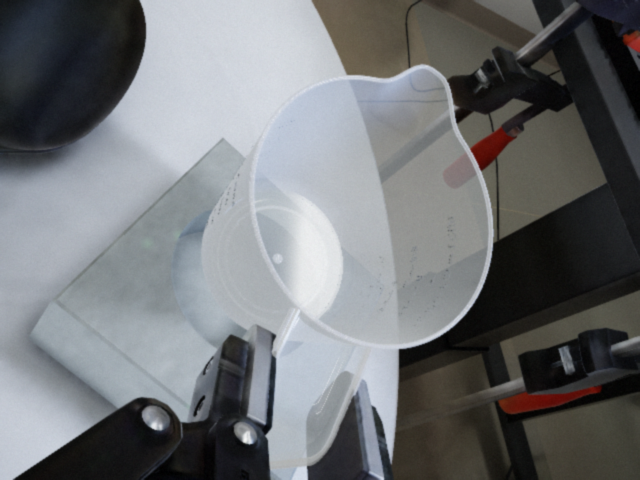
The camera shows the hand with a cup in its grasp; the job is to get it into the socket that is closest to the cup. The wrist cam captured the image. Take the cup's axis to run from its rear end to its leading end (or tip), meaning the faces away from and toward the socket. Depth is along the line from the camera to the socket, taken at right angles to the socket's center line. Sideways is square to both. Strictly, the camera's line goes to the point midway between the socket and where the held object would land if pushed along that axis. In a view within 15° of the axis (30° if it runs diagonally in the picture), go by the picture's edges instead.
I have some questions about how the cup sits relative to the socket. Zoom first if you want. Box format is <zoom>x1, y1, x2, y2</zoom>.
<zoom>90, 10, 470, 390</zoom>
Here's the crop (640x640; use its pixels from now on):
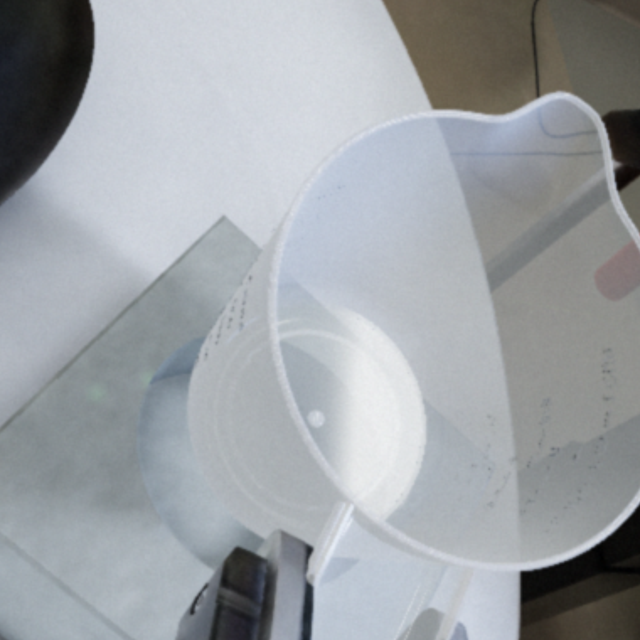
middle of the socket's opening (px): (270, 454)
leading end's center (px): (314, 419)
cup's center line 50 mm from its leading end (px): (403, 375)
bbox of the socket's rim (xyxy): [137, 332, 386, 590]
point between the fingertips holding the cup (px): (339, 610)
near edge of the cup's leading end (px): (217, 491)
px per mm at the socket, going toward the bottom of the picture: 3.7
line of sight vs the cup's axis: 24.0°
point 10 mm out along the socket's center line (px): (289, 440)
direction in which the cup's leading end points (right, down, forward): [-0.43, 0.21, 0.88]
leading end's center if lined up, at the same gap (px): (313, 420)
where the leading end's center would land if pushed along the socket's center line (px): (271, 453)
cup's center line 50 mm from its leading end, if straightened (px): (432, 326)
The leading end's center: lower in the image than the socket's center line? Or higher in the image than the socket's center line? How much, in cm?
higher, 0.01 cm
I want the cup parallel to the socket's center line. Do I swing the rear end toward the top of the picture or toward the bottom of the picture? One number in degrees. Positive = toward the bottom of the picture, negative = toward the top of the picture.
-4.9
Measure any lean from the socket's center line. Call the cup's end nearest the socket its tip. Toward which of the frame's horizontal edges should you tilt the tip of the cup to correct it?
Toward the bottom edge
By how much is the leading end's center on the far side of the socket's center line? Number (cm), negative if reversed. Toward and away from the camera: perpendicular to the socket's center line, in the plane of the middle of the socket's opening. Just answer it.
0.05
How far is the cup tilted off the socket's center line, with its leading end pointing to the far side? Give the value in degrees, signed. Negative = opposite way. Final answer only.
16.2
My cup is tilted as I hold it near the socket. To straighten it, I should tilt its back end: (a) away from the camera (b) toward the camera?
a
